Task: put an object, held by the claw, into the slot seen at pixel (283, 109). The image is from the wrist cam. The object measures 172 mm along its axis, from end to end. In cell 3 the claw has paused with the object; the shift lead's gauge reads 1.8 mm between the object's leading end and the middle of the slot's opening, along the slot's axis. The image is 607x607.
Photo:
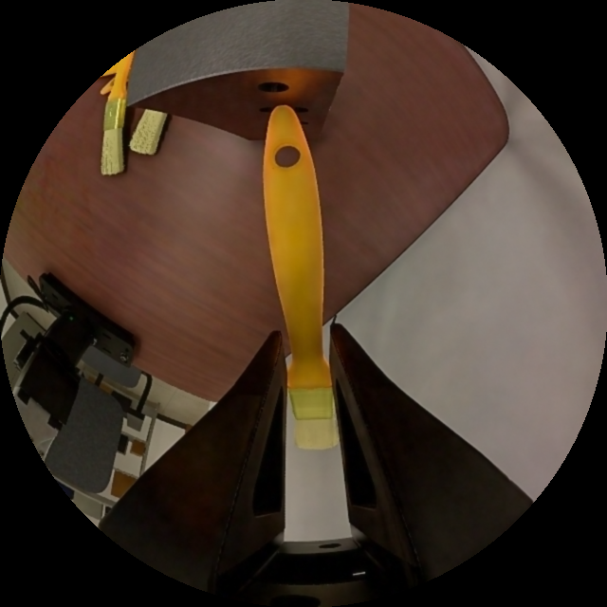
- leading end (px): (282, 106)
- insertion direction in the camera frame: [0.07, -0.80, -0.60]
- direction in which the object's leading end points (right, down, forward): [-0.09, -0.88, -0.46]
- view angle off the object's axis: 63 degrees
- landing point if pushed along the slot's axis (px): (282, 101)

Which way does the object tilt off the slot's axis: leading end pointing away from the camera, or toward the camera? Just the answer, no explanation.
away

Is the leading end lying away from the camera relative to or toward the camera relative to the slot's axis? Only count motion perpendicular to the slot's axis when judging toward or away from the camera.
toward

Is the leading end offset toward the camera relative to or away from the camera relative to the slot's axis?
toward
